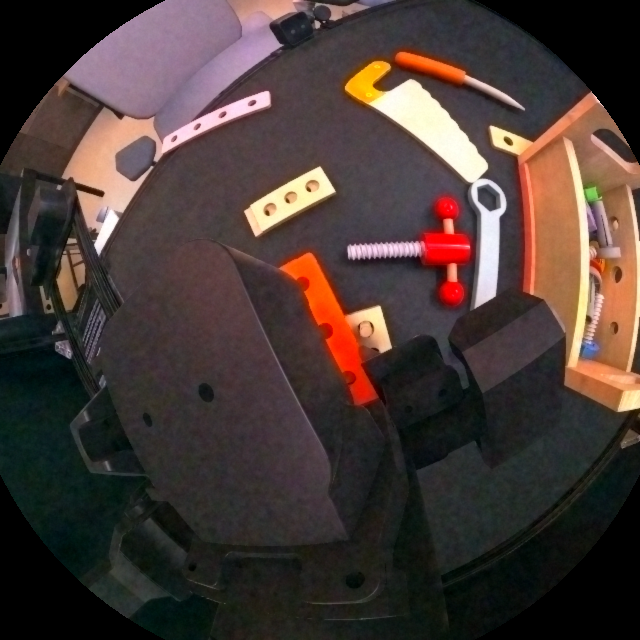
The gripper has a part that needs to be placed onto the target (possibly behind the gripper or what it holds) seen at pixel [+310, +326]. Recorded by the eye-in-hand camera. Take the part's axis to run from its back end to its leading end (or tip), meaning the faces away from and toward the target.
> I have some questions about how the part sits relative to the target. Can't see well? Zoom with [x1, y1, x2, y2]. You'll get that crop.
[180, 220, 410, 450]
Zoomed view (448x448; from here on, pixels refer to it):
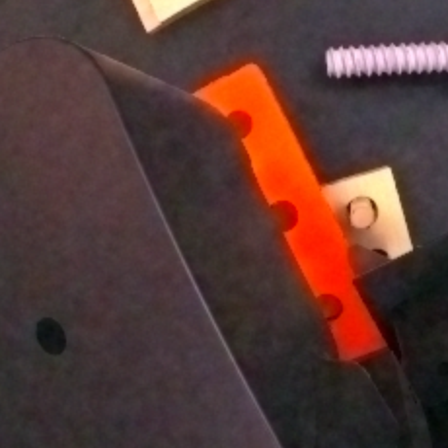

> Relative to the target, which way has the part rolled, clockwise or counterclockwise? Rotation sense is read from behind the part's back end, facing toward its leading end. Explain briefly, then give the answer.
Across its leading end, its midline runs from x=224, y=85 to x=353, y=354
Matched to the target, that would run from x=229, y=82 to x=347, y=357
So it's rolled about 2° counterclockwise
So: Counterclockwise

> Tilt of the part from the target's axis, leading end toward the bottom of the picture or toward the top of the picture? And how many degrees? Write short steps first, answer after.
Leading end at x=287, y=217
10 mm back along its center line: x=281, y=218
If it were straight, that would be at x=283, y=221
The difference has a component of 3.0 px toward the top of the picture
At about 2.93 px/mm, that's 3.0 / 2.93 = 1.0 mm
Its back end leans asin(1.0 / 10) = 6° that way, so its leading end points toward the bottom of the picture
So: Down, 6°

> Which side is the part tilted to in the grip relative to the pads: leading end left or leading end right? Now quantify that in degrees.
Hard to tell from this view: probably between 19° left and 9° right. I'd look again from closer, or from another side.

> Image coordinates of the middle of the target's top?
x=254, y=207

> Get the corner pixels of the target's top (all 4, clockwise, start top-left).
x=168, y=105, x=231, y=71, x=342, y=312, x=276, y=338

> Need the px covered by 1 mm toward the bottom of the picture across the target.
2.4

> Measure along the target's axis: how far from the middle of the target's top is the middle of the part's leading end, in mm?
Hard to tell when looking along the axis: about 10 to 31 mm. A side view would help.

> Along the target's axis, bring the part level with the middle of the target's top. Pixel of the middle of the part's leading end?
x=296, y=208
